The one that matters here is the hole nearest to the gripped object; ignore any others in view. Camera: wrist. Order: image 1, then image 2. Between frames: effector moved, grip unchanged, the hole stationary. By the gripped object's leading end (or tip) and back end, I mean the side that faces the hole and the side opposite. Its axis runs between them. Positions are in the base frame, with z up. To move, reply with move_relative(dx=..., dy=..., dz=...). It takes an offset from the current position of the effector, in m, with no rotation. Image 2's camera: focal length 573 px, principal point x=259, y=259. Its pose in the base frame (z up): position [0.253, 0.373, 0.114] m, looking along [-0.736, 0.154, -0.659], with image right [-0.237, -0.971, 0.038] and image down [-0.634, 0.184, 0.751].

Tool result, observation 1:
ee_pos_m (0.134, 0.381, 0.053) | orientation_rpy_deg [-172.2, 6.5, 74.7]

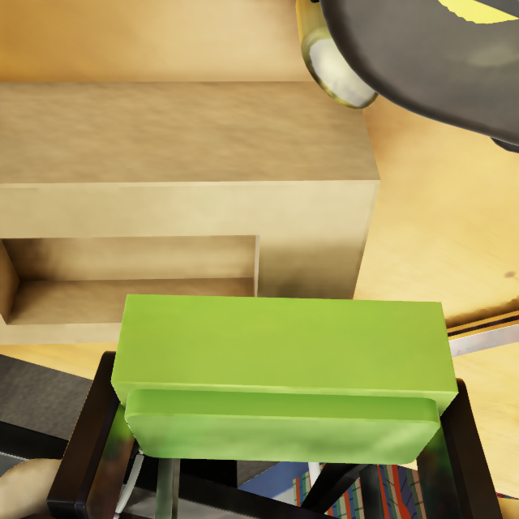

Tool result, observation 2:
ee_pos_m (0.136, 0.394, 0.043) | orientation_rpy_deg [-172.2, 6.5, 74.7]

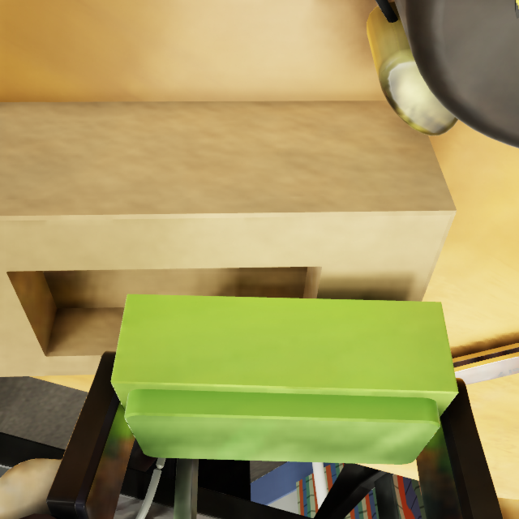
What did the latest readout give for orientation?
[-172.2, 6.5, 74.7]

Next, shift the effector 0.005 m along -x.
move_relative(dx=-0.005, dy=0.000, dz=0.000)

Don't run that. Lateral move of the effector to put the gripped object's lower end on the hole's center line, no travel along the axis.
move_relative(dx=0.008, dy=0.023, dz=0.000)
